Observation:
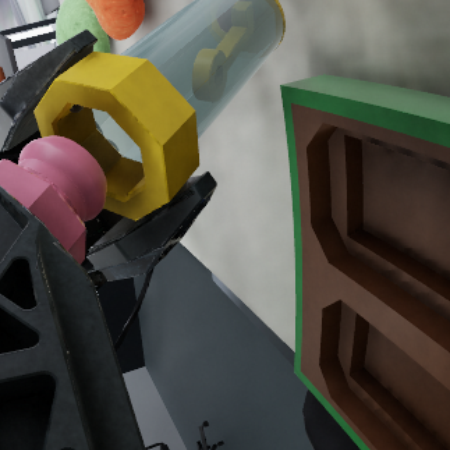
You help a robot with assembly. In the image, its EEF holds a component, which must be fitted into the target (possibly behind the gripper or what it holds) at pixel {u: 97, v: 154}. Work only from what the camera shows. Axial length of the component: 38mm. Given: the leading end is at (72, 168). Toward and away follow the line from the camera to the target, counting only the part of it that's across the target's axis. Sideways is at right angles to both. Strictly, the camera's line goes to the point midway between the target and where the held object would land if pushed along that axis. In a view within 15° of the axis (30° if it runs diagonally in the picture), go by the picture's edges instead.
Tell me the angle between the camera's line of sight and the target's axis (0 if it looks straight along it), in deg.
55.1

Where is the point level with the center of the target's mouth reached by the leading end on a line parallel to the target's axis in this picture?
(83, 159)

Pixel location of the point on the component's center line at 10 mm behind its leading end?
(45, 197)

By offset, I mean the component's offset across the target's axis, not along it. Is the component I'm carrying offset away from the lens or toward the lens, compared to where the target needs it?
It's offset away from the lens.

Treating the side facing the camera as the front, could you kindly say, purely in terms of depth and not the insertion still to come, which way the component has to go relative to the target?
Toward the front

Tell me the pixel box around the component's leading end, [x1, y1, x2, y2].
[37, 132, 110, 201]

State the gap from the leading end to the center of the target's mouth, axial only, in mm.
4

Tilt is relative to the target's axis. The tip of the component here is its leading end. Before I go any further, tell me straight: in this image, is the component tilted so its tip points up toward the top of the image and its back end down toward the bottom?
Yes

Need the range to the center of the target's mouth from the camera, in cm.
10.6 cm

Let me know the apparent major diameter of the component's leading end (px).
88

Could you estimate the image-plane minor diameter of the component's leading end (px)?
48

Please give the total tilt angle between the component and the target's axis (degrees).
4.6
